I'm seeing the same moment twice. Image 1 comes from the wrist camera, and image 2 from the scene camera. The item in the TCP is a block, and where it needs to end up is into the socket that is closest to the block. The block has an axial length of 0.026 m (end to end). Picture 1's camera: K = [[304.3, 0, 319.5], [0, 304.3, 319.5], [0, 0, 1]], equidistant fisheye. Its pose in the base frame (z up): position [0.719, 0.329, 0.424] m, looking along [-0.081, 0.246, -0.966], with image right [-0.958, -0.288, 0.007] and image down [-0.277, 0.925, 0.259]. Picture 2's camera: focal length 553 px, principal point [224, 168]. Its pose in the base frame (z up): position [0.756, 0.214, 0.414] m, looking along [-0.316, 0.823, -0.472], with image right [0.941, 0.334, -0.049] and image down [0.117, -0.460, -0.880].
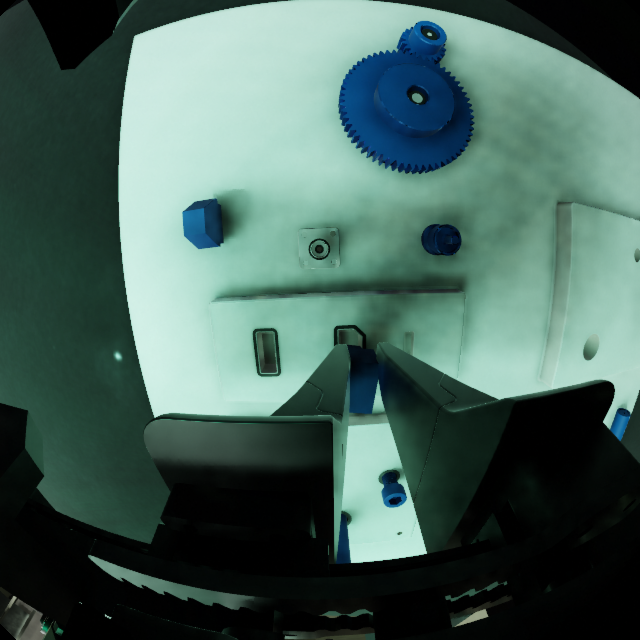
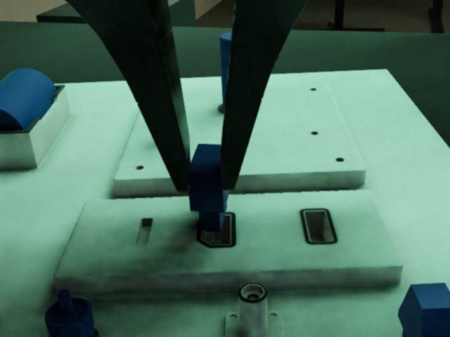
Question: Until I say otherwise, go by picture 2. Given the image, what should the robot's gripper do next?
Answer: Shift the block 1 mm right and 6 mm to the near side. Then guide it straight in.

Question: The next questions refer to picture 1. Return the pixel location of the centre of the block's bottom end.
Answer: [353, 362]

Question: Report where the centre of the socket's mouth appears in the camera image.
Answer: [350, 349]

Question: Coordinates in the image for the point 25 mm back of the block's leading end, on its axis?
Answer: [360, 387]

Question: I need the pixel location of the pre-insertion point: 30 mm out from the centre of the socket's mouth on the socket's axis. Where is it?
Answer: [358, 379]

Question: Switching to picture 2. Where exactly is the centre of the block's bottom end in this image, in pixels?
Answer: [213, 218]

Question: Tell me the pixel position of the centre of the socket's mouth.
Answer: [216, 229]

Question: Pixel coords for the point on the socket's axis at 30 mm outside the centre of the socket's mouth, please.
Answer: [211, 156]

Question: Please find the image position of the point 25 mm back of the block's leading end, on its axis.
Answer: [209, 160]

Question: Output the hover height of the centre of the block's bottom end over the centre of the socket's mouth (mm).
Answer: 1 mm

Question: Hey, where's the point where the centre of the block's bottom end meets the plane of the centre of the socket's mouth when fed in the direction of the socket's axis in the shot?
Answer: [213, 220]

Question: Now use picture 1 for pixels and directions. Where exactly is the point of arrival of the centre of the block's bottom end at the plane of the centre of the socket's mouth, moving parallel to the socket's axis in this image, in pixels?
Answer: [353, 362]

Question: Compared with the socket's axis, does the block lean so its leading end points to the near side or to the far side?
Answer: far side
